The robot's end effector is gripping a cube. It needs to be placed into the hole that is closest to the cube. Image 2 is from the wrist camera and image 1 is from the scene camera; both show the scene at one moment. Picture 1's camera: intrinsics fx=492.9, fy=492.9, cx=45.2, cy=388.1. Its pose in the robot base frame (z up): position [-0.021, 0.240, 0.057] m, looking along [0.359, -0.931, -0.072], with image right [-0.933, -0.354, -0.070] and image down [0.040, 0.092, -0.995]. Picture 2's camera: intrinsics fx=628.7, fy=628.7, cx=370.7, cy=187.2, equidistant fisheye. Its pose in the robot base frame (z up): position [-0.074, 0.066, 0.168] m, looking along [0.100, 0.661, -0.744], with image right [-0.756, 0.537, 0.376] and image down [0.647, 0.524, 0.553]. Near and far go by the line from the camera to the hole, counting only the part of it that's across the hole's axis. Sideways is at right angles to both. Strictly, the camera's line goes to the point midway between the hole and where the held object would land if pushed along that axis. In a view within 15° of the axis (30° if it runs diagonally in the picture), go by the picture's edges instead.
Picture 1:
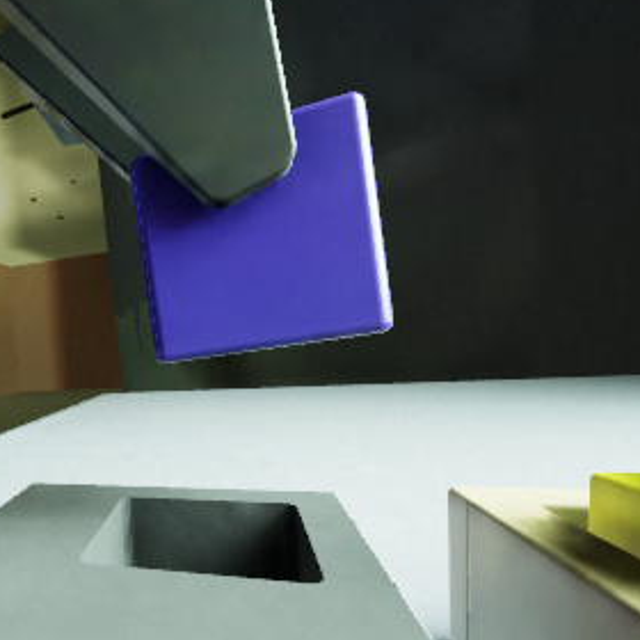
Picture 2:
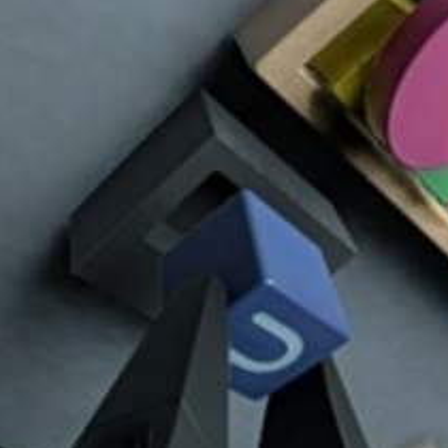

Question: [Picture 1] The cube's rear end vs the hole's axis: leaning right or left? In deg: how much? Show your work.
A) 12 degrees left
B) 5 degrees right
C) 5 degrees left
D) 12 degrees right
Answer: Leading end at (261, 349)
20 mm back along its center line: (244, 222)
If it were straight, that would be at (256, 220)
The difference has a component of 12.2 px left
At about 6.99 px/mm, that's 12.2 / 6.99 = 1.7 mm
Its rear end leans asin(1.7 / 20) = 5° that way, so its leading end points right
=> C
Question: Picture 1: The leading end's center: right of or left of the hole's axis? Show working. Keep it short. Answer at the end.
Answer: Leading end at (261, 349), hole at (198, 529)
Gap along the axis ≈ 26.7 mm
Pushed straight in, it lands at (267, 513)
Its miss has a component of 70.1 px right
Scale that way ≈ 6.81 px/mm
Offset = 70.1 / 6.81 = 10.3 mm
=> Right
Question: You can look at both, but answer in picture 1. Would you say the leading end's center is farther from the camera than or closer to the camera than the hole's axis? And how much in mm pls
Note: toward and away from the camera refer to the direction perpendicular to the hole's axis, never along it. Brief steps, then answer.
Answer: Picture 1: leading end at (261, 349), hole at (198, 529)
Picture 2: leading end at (240, 254), hole at (215, 231)
Let g be the gap along the axis, d the offset away from picture 1's camera, and s the offset to the right in picture 1
s ≈ 10.3 mm
In picture 1 it looks 27.8 mm out along the axis: 0.94 g + 0.35 d - 0.02 s = 27.8
In picture 2 it looks 6.9 mm out along the axis: 0.63 g - 0.66 d - 0.41 s = 6.9
Solving: g = 26.6 mm, d = 8.5 mm
=> Farther, 8.5 mm
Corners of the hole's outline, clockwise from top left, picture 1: (122, 496), (295, 503), (327, 585), (75, 562)
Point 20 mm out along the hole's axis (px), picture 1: (192, 399)
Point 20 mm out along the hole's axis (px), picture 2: (229, 278)
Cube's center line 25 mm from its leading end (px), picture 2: (257, 333)
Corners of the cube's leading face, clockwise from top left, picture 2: (154, 259), (244, 184), (322, 248), (237, 312)
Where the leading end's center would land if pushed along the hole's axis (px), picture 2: (218, 191)
